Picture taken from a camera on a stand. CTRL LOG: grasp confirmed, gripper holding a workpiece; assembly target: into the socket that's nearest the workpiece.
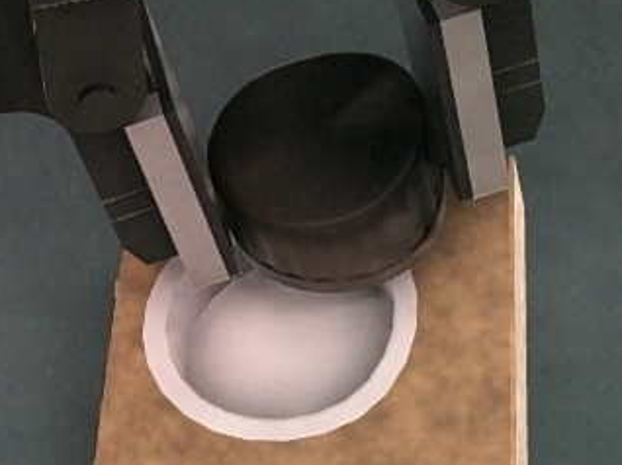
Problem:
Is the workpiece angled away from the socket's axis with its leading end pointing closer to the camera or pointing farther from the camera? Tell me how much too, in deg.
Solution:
Farther, 1°
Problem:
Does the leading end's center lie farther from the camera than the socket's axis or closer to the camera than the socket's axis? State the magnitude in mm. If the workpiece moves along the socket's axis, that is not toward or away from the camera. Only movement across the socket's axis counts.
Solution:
Farther, 11.5 mm
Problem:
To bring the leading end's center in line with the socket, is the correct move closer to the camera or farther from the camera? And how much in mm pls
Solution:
Closer, 11.5 mm
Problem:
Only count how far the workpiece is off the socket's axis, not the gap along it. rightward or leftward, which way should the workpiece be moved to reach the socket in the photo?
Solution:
leftward
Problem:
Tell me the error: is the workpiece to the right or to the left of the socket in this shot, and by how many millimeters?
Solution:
To the right, 13.1 millimeters
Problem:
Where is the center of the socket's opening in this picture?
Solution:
(280, 315)
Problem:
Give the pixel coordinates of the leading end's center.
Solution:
(339, 200)
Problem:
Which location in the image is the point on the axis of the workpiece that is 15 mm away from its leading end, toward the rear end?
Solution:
(319, 139)
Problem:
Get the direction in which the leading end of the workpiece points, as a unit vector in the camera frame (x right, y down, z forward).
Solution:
[0.27, 0.55, 0.79]
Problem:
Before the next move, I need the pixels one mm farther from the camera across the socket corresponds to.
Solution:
6.0
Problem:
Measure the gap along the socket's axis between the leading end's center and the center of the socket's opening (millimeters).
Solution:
5.0 mm
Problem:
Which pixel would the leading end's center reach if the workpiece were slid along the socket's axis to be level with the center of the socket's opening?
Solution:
(346, 220)
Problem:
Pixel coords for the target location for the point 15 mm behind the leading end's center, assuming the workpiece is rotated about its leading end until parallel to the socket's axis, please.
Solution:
(319, 137)
